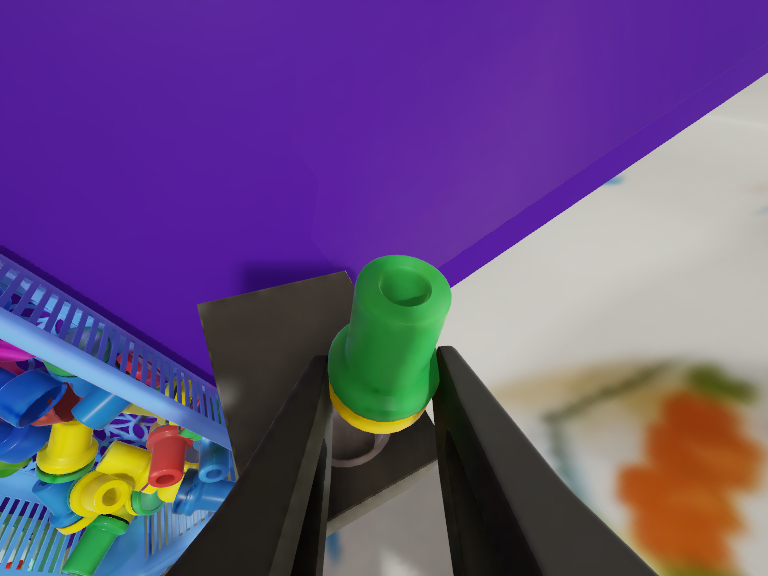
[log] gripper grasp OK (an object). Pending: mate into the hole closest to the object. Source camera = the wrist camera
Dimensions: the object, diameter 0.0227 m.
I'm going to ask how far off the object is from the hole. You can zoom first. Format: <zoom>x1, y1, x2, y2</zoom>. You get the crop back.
<zoom>210, 280, 490, 560</zoom>
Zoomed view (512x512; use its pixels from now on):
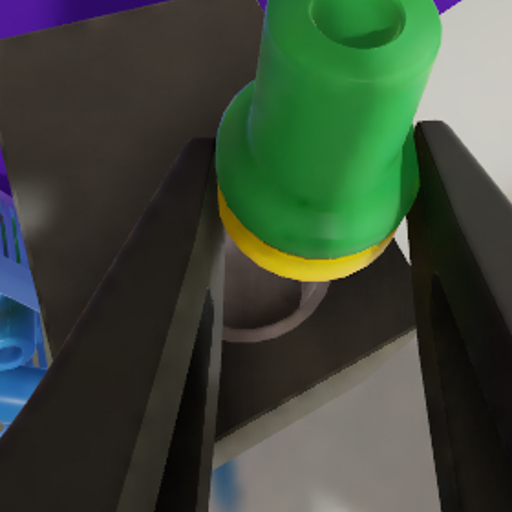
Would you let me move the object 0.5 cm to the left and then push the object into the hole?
Not yet. Tilt the object's tail end 4.4 degrees to the right, pivoting on its leading end. Then make that move, and slide it straight in.
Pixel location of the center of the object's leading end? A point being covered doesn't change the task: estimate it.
[309, 188]
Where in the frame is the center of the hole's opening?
[246, 242]
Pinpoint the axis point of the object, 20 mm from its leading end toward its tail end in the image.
[335, 89]
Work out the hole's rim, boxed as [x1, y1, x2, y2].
[164, 169, 324, 329]
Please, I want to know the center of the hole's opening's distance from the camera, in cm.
9.9 cm
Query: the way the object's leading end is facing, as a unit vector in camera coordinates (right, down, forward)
[-0.14, 0.68, 0.72]
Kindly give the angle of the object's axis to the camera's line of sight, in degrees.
28.8
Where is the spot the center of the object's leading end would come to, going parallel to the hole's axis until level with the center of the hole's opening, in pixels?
[280, 255]
